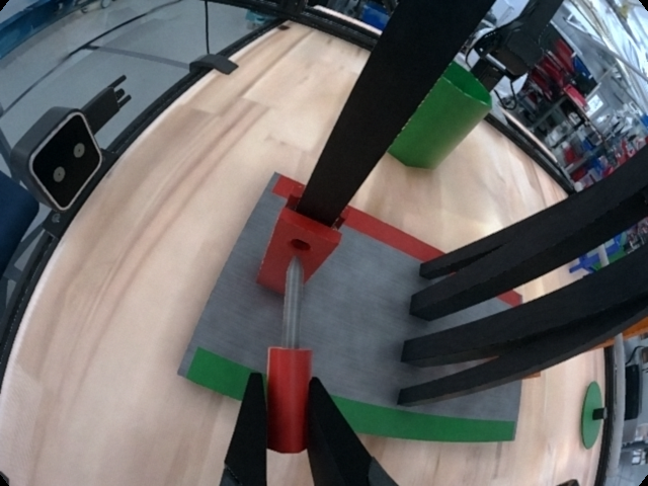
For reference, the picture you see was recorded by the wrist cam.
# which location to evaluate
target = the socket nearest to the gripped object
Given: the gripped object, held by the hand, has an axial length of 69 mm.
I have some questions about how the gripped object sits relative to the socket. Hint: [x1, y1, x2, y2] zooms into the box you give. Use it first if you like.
[220, 200, 360, 340]
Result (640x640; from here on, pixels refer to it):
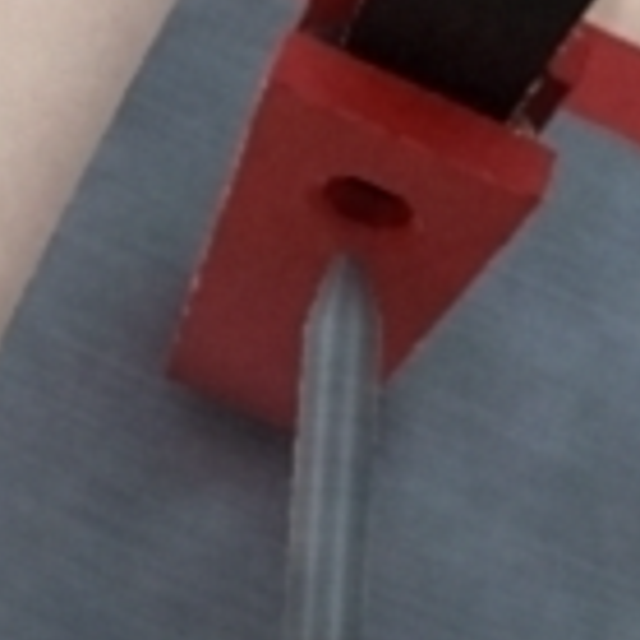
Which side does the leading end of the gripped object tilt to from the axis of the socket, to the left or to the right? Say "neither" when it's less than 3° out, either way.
Left
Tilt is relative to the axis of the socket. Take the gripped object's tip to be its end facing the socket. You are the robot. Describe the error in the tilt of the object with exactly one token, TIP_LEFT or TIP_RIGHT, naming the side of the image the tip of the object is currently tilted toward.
TIP_LEFT
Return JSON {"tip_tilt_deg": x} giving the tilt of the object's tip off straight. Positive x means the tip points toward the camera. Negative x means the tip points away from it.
{"tip_tilt_deg": 9}
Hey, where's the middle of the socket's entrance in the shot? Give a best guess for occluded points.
(364, 212)
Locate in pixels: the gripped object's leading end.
(349, 255)
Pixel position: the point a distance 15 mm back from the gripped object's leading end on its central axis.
(336, 442)
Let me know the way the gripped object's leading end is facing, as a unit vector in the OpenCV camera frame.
[0.04, -0.94, 0.35]
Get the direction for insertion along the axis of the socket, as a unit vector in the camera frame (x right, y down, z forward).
[0.27, -0.81, 0.52]
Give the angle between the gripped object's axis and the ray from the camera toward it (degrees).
73
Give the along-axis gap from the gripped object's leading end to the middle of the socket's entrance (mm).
2.9
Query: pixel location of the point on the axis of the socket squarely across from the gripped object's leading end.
(352, 243)
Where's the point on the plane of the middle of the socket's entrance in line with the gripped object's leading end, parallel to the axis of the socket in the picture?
(361, 224)
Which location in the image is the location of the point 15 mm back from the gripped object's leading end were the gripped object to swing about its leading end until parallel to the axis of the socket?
(285, 423)
